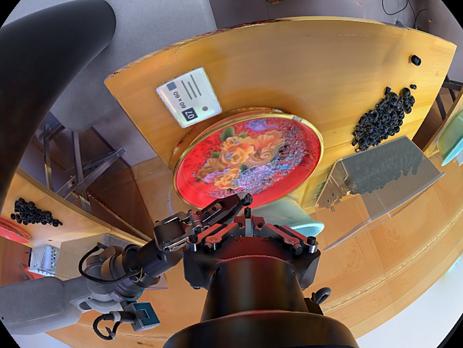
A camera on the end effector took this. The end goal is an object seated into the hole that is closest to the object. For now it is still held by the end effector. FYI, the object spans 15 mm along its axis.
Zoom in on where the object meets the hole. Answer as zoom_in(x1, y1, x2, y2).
zoom_in(200, 160, 300, 260)
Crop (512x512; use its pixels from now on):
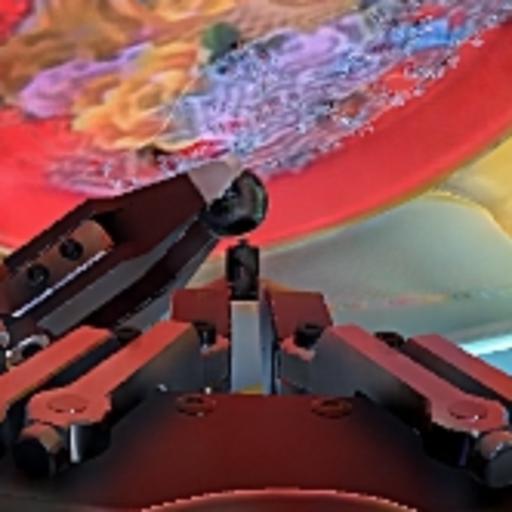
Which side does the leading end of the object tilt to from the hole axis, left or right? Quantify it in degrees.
16.7 deg right
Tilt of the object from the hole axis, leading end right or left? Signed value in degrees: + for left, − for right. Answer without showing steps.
-16.7
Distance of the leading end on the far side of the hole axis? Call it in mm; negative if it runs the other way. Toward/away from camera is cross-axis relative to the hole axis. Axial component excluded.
-2.2
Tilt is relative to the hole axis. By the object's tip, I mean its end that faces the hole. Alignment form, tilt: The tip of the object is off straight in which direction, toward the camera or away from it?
The tip is off straight by 14.3° toward the camera.
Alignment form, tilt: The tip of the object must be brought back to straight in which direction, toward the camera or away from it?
The tip must be brought back 14.3° away from the camera.
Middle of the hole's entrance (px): (239, 227)
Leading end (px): (243, 239)
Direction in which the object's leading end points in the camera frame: [0.04, -0.95, 0.31]
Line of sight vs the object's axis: 81.9 deg
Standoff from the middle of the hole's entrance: 4.2 mm
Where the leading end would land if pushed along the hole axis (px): (239, 223)
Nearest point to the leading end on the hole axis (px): (243, 242)
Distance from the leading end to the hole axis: 2.2 mm
